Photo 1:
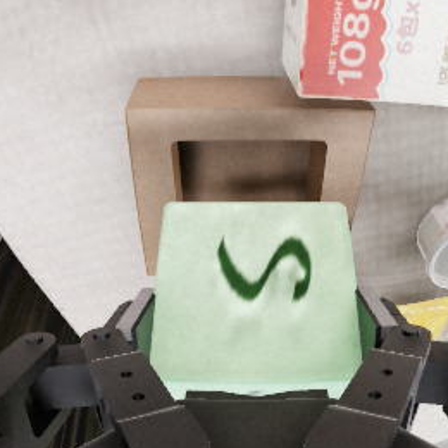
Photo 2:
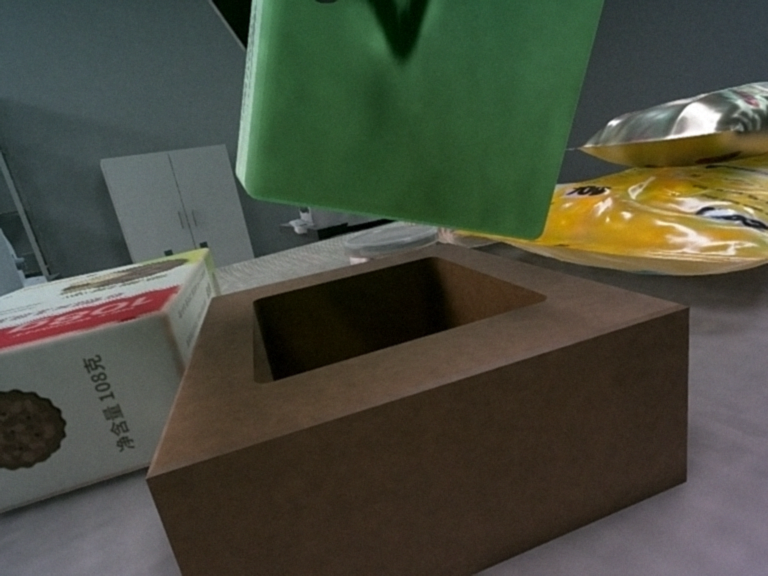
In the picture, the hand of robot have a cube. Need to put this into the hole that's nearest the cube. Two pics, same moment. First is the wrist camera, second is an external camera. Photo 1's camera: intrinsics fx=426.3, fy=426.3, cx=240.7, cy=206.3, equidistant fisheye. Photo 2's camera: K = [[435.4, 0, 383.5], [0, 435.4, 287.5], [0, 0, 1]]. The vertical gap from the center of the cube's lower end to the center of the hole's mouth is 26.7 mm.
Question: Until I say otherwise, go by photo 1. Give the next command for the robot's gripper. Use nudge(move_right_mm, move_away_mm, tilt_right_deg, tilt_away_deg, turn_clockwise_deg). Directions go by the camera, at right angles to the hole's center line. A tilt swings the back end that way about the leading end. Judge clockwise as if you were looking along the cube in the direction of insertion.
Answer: nudge(-0.3, -3.2, 6, -19, 3)
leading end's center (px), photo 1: (256, 243)
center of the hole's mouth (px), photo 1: (249, 203)
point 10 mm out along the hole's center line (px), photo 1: (251, 215)
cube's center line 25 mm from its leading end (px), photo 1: (256, 294)
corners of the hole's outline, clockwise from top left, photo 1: (170, 140), (331, 140), (312, 253), (179, 256)
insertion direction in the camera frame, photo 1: [-0.07, -0.59, 0.80]
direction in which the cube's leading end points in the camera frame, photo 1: [0.01, -0.83, 0.56]
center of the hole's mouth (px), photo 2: (374, 299)
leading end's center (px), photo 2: (367, 206)
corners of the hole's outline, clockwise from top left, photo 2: (252, 299), (434, 255), (558, 299), (253, 386)
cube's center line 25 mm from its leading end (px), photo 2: (382, 113)
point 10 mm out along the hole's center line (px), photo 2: (368, 266)
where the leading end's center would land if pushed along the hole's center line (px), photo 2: (383, 296)
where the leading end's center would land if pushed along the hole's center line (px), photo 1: (251, 208)
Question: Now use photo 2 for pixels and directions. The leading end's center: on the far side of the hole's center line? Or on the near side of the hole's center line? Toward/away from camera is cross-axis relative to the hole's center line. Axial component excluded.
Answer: far side
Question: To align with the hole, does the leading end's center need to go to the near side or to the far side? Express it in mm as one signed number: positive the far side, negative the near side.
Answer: -2
